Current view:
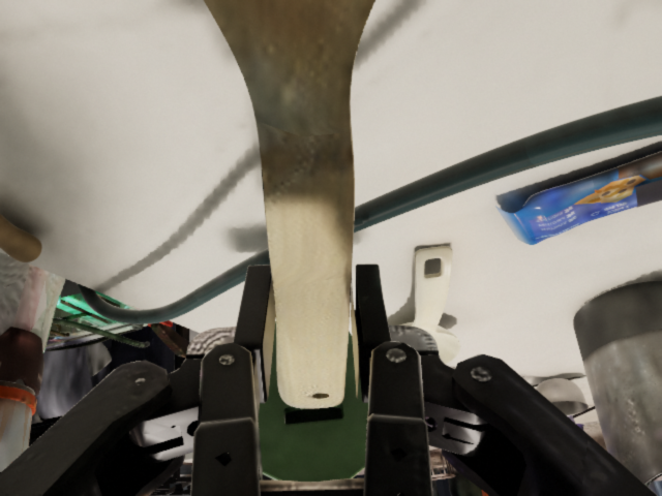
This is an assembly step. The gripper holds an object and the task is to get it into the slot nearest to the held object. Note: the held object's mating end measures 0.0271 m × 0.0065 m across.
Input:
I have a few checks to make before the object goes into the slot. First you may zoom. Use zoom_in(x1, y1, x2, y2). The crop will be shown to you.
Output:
zoom_in(230, 290, 390, 450)
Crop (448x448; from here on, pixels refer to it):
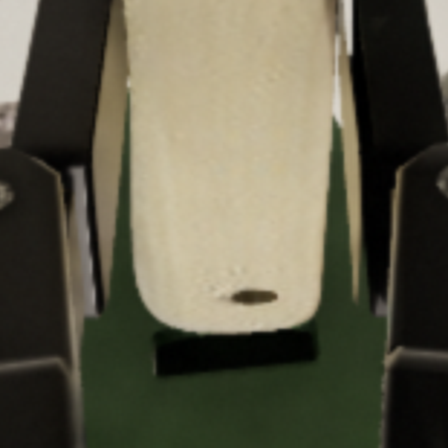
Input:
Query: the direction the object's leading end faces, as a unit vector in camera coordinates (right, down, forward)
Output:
[-0.01, 0.56, 0.83]
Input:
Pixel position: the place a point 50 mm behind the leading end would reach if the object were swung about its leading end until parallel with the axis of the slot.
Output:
(235, 240)
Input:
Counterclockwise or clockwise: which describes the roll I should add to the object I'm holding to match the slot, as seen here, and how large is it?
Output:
Counterclockwise, 5°.
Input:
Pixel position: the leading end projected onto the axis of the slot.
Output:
(235, 314)
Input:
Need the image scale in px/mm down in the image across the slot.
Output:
5.8
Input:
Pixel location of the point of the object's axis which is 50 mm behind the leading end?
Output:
(227, 198)
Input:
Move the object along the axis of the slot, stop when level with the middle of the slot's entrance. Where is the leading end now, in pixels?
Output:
(233, 344)
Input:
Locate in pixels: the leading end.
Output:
(233, 316)
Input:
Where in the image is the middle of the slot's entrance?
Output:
(235, 342)
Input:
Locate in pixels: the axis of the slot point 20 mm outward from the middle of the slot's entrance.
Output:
(235, 319)
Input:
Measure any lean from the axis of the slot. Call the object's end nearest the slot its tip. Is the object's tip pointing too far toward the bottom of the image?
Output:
Yes
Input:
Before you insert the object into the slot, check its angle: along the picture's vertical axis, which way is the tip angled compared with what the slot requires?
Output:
Down
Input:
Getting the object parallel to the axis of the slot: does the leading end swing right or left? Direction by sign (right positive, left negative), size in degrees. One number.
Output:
-1
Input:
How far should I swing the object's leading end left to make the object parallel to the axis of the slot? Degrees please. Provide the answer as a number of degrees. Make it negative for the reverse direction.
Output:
1
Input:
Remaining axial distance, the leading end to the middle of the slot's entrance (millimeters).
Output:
Hard to tell from nearly end-on: about 4 to 33 mm. A look from the side would settle it.
